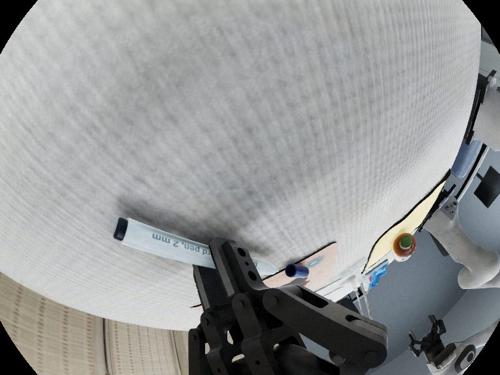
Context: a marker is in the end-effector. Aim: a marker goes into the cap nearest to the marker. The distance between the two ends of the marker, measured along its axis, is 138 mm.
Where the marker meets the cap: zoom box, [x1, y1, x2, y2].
[230, 220, 330, 320]
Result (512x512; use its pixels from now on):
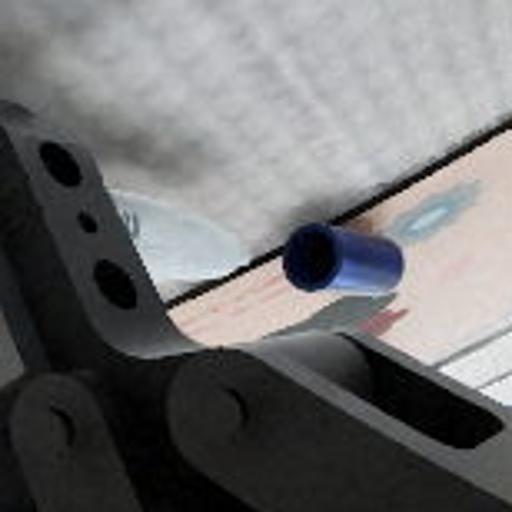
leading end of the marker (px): [244, 257]
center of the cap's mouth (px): [311, 257]
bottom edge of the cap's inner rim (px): [306, 284]
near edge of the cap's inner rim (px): [335, 260]
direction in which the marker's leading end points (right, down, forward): [0.66, 0.41, 0.63]
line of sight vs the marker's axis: 34 degrees
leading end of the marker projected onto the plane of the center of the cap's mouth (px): [332, 269]
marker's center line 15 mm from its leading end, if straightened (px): [194, 249]

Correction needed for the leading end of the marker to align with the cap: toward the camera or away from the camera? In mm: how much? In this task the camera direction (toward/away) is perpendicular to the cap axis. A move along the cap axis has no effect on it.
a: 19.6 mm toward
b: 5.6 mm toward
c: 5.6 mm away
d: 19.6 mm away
c

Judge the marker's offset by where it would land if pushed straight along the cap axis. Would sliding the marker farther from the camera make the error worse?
No
